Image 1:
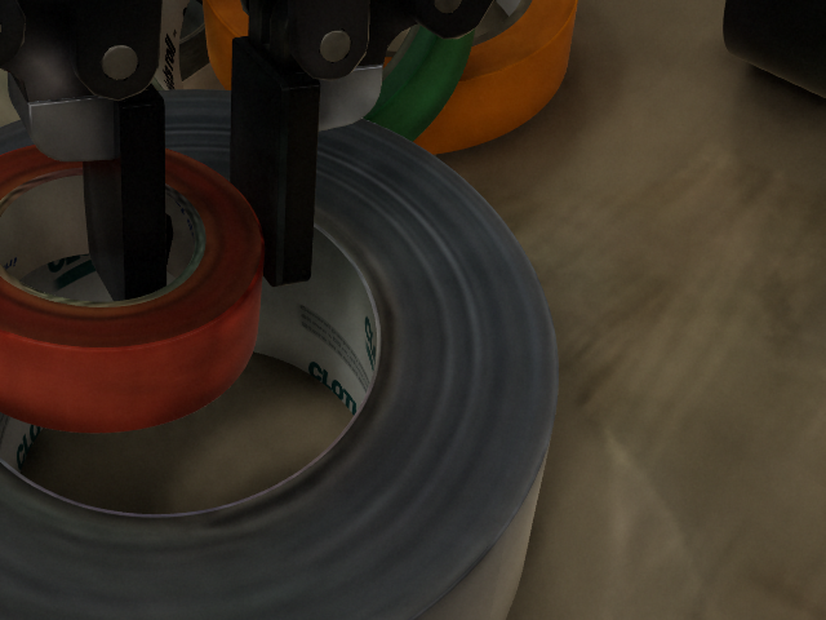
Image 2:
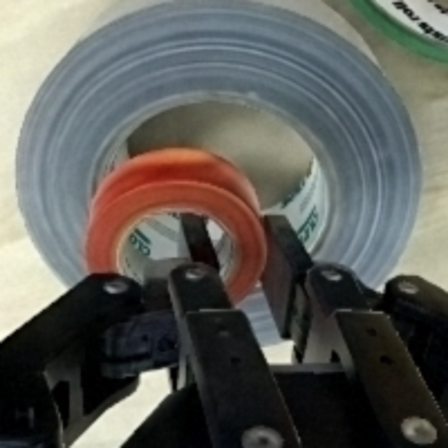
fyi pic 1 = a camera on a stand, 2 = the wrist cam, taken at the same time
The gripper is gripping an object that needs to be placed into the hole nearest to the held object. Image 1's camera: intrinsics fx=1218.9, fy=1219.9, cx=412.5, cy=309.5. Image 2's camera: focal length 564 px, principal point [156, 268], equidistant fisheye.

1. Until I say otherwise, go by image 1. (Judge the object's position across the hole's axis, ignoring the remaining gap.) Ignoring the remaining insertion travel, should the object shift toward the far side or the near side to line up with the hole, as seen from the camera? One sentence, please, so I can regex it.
It should shift toward the far side.
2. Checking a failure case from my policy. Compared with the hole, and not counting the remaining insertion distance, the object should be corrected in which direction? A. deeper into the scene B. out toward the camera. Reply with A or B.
A
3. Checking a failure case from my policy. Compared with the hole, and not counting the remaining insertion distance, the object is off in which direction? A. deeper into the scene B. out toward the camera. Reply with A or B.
B
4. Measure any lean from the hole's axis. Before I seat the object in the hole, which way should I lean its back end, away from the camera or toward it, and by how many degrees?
Toward the camera, by 4 degrees.
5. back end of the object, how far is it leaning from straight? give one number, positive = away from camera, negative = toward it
+4°
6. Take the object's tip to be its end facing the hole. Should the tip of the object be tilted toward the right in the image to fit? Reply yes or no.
yes
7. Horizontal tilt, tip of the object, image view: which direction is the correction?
Right
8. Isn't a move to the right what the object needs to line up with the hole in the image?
Yes
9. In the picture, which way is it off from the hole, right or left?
left
